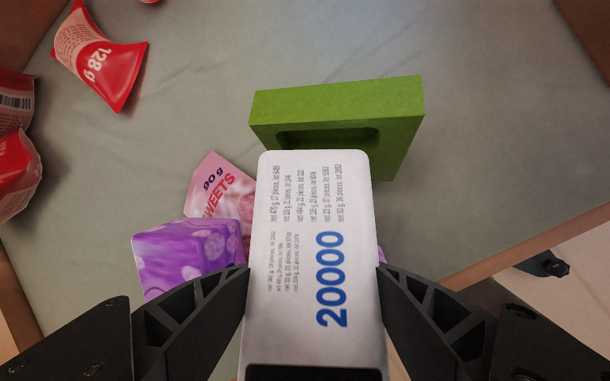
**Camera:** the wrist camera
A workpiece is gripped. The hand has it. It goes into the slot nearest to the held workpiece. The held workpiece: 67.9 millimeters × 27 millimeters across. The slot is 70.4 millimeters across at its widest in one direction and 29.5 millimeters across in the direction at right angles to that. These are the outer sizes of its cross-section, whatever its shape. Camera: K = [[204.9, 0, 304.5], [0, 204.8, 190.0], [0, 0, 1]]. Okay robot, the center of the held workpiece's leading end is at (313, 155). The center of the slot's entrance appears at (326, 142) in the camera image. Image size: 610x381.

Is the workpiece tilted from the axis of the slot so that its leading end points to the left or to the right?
left
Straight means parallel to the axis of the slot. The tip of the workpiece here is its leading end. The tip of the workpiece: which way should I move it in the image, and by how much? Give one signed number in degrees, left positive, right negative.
-5.1°
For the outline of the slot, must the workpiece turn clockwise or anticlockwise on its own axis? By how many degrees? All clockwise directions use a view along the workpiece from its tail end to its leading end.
9.8° anticlockwise
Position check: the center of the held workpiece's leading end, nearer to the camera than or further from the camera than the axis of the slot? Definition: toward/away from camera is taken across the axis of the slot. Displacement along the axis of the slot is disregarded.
nearer
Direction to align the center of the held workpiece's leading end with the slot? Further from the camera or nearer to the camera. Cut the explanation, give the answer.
further
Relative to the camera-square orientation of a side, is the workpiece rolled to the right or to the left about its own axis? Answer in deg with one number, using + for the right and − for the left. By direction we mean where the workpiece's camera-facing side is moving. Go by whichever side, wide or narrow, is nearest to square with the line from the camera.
-0.5
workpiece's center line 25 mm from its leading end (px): (313, 191)
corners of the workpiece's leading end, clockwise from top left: (263, 148), (363, 147), (357, 162), (270, 162)
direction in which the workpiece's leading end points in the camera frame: [0.01, -0.95, 0.33]
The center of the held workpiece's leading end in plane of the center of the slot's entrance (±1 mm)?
no
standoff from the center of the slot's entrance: 14 mm
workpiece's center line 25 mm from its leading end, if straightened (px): (309, 191)
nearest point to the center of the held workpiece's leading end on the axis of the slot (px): (324, 160)
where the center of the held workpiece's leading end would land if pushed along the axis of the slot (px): (314, 137)
